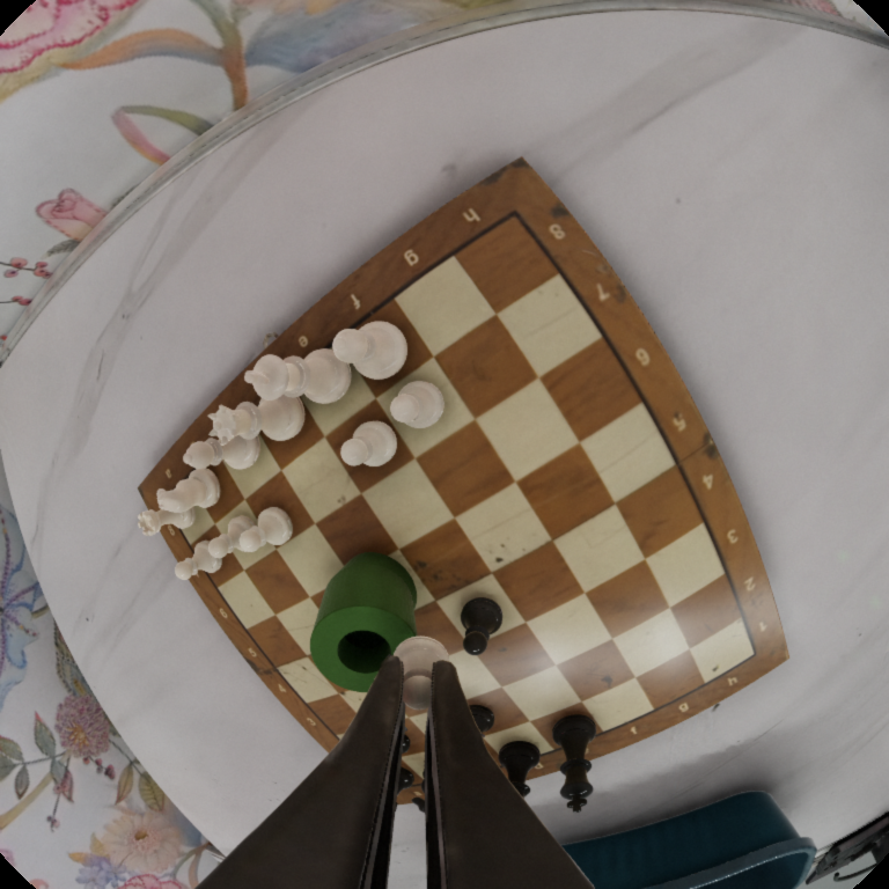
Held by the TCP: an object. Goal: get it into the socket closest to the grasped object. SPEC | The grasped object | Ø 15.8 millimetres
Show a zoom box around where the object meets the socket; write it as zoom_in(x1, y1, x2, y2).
zoom_in(310, 540, 560, 790)
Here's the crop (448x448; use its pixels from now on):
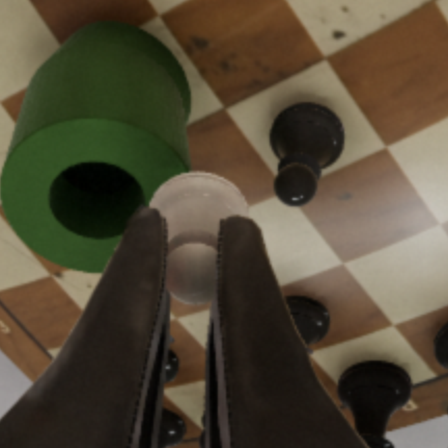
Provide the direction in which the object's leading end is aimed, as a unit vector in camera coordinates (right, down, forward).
[-0.03, 0.11, 0.99]
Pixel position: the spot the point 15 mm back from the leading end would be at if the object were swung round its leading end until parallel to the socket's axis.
(207, 277)
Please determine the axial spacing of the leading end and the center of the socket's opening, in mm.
12.0
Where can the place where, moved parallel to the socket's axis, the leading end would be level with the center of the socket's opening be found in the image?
(192, 176)
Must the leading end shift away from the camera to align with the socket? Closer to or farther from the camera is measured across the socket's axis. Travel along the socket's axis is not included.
Yes
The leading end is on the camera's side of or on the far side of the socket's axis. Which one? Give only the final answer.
Camera's side
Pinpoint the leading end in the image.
(198, 217)
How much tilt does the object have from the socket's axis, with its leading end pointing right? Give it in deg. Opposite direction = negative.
6
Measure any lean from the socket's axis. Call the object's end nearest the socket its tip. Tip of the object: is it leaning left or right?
Right.
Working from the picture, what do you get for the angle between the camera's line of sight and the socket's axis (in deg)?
35
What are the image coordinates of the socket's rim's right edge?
(145, 201)
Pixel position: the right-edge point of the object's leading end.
(249, 216)
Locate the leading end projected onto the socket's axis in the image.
(94, 243)
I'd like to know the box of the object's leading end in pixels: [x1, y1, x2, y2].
[147, 171, 249, 260]
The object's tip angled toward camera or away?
away
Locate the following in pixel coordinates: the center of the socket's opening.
(96, 201)
